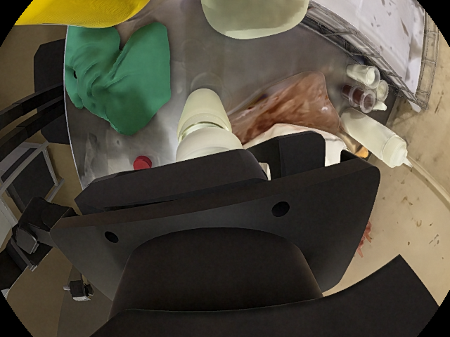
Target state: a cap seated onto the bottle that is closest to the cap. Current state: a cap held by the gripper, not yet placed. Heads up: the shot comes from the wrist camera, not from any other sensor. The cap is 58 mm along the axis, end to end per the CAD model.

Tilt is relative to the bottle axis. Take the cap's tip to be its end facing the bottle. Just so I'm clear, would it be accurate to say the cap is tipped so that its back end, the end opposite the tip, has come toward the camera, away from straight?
No

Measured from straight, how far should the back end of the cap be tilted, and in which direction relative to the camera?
7.0°, toward the camera

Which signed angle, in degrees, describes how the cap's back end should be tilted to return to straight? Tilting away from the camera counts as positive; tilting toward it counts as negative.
-7.0°

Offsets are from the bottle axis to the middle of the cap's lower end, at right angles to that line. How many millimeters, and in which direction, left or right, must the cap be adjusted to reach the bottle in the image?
4 mm, left

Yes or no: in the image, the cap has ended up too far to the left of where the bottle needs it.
No

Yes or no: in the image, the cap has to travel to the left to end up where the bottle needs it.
Yes

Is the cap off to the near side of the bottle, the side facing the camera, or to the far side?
near

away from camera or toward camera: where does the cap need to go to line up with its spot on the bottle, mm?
away from camera, 2 mm

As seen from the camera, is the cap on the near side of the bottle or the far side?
near
